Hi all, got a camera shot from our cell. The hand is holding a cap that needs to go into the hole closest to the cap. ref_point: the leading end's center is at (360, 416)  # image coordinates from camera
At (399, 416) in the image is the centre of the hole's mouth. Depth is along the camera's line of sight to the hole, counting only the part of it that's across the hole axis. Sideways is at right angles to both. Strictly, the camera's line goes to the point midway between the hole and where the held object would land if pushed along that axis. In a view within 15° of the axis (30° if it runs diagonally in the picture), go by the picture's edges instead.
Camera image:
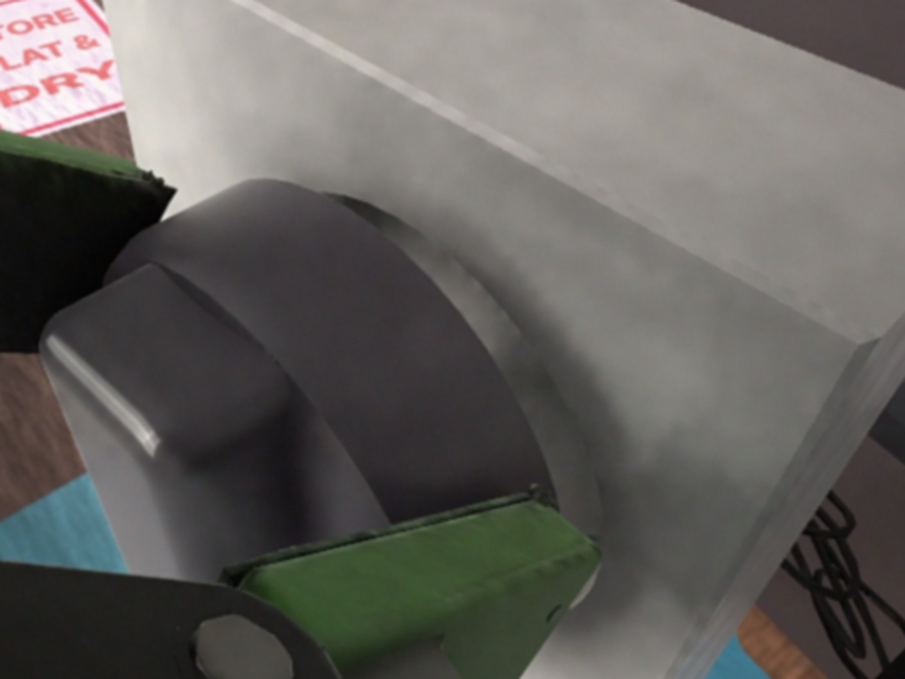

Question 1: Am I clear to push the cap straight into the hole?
No. Shift the cap 2.8 mm toward the bottom of the picture and 6.6 mm further from the camera. Then guide it straight in.

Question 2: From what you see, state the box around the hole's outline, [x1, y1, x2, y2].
[247, 192, 603, 616]

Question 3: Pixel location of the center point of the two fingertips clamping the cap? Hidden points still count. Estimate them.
(302, 406)

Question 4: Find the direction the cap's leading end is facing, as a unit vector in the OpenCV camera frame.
[0.74, -0.49, 0.46]

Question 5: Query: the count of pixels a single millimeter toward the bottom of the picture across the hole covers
7.7

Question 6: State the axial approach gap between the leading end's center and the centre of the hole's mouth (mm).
7.8 mm

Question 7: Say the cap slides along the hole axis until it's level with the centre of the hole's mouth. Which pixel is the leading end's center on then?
(405, 383)

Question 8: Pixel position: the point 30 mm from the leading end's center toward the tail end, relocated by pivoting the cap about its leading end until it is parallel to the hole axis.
(150, 569)
